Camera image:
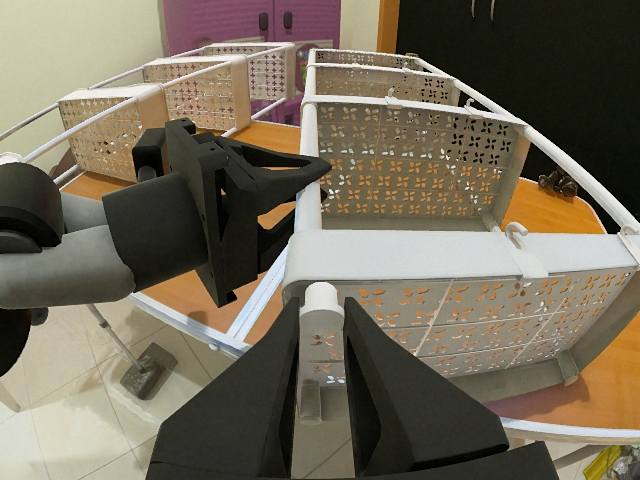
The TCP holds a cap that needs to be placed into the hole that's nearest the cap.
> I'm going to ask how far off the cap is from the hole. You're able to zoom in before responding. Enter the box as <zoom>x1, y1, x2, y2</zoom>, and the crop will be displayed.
<zoom>270, 220, 390, 340</zoom>
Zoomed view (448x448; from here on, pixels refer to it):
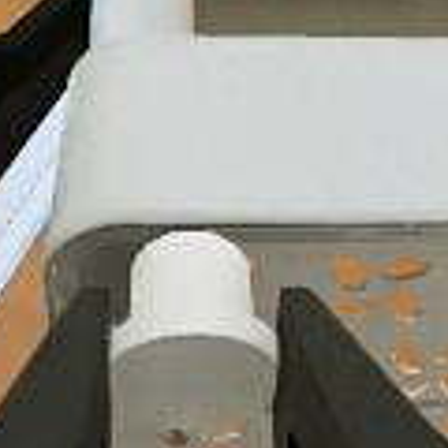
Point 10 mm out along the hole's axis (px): (130, 351)
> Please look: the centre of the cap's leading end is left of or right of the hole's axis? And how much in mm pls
Right, 7 mm
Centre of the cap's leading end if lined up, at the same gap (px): (131, 299)
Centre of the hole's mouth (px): (132, 281)
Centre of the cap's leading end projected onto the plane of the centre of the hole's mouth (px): (190, 248)
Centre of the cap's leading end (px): (190, 265)
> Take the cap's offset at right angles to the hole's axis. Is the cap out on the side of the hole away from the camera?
No
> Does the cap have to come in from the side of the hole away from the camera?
No
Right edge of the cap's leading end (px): (249, 265)
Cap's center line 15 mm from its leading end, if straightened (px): (193, 377)
